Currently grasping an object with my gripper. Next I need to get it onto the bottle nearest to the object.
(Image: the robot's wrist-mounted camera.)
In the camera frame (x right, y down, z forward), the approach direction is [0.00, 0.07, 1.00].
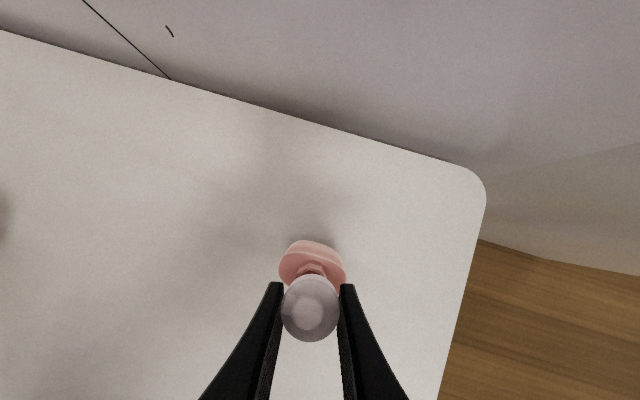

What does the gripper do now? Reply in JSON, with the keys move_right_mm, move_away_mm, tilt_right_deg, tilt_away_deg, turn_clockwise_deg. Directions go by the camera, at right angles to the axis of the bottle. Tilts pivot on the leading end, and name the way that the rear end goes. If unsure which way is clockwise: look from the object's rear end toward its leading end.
{"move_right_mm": -1.7, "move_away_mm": -0.3, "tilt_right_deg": 1, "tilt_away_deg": 4, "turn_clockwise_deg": 0}

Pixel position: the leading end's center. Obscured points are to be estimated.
(311, 300)

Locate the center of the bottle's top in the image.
(310, 284)

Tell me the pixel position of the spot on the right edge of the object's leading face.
(337, 304)

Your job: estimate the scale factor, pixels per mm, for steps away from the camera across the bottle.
1.8

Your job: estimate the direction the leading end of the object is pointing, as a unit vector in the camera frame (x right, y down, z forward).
[0.01, 0.14, 0.99]

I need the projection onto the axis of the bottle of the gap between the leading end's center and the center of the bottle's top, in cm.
2.31 cm

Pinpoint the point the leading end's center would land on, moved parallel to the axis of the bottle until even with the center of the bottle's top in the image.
(313, 285)
